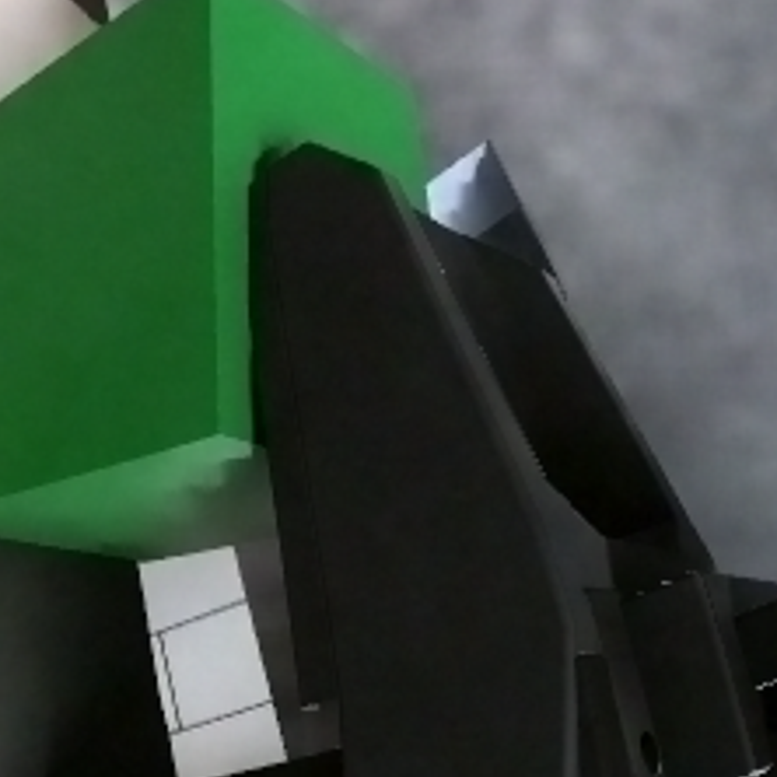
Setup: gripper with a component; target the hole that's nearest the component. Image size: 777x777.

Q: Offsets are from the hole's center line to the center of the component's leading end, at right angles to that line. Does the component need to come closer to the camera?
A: No.
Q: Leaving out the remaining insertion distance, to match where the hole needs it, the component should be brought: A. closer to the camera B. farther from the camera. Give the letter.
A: B
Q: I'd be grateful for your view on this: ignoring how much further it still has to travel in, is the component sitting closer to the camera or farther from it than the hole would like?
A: closer
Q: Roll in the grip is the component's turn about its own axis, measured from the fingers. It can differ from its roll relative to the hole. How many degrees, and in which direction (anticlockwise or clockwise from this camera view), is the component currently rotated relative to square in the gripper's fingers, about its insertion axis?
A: 10°, clockwise
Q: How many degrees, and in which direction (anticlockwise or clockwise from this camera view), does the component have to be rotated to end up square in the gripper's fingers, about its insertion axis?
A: 10°, anticlockwise
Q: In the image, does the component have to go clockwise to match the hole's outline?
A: No.
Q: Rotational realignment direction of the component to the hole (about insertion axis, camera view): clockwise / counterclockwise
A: counterclockwise
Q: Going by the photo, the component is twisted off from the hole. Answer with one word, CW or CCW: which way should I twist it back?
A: CCW
